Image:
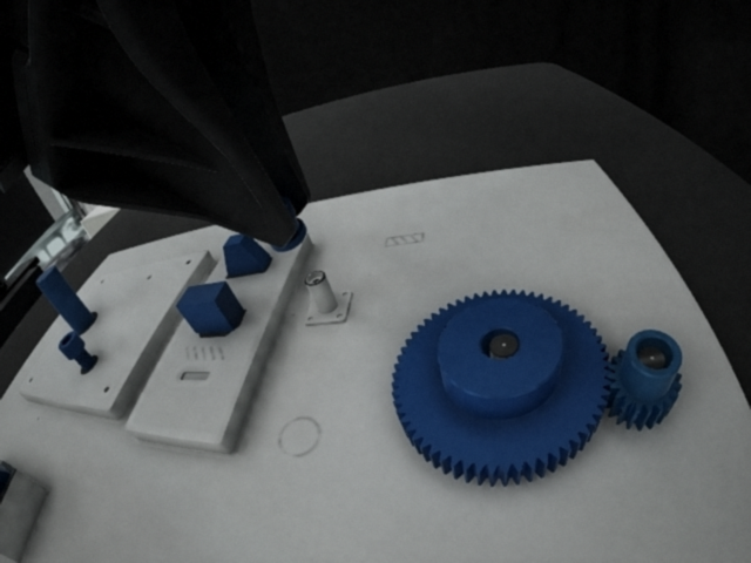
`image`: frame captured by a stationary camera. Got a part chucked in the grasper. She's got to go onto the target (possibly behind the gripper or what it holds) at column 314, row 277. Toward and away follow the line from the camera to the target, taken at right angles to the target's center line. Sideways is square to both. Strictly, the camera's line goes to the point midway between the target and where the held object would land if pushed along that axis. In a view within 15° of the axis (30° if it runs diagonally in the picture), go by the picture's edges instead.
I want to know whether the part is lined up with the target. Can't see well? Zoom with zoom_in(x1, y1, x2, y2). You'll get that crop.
zoom_in(250, 180, 370, 300)
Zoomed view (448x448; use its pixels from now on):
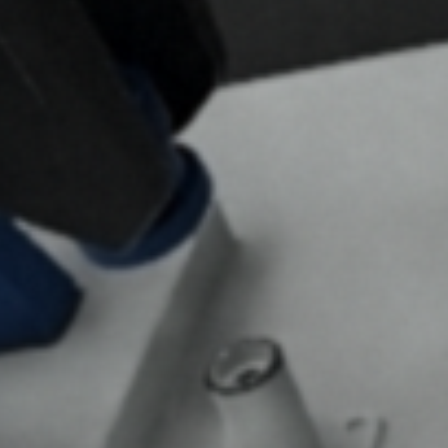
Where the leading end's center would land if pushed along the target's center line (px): [217, 365]
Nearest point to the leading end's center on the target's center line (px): [172, 211]
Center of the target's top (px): [241, 363]
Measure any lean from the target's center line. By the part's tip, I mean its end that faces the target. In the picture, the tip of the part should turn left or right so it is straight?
left
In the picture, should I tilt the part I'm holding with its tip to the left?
Yes
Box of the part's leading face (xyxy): [78, 160, 215, 272]
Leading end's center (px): [146, 215]
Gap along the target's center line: 19 mm
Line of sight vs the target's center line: 56.5 degrees
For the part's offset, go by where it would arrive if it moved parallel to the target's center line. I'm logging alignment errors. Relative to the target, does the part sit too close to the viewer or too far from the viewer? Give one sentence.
It sits too far from the viewer.
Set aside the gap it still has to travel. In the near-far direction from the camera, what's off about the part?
It's too far from the camera.
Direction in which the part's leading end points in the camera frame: [0.27, 0.59, 0.76]
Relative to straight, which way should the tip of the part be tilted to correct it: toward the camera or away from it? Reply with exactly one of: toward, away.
toward
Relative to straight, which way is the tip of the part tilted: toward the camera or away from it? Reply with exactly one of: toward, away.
away
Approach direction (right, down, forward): [0.26, 0.75, 0.61]
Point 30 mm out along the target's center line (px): [128, 112]
